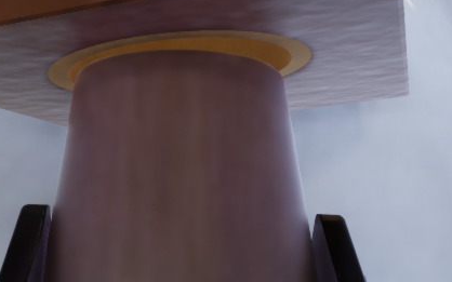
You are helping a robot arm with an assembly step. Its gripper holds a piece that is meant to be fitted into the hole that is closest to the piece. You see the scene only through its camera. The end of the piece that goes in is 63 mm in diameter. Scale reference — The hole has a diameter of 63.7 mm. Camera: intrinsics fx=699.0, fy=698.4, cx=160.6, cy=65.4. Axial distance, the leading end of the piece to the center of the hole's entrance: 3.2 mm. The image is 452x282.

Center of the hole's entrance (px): (179, 69)
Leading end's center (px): (179, 76)
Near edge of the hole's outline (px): (176, 38)
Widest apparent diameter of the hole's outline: 225 px
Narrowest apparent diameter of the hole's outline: 55 px
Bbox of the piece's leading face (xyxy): [77, 46, 282, 98]
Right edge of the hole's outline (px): (291, 61)
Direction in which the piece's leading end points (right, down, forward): [0.01, -0.96, 0.27]
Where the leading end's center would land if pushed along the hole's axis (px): (178, 65)
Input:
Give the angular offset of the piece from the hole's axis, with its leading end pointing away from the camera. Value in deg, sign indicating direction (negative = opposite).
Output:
1.4
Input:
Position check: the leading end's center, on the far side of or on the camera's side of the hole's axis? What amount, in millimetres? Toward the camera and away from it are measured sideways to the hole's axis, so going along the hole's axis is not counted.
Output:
Camera's side, 5.8 mm
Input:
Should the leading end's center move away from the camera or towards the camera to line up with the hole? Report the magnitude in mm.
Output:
Away, 5.8 mm
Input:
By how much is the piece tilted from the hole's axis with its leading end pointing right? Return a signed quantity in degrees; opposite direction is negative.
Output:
4.7
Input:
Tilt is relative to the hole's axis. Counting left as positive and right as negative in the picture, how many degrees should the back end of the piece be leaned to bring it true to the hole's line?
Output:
-4.7°
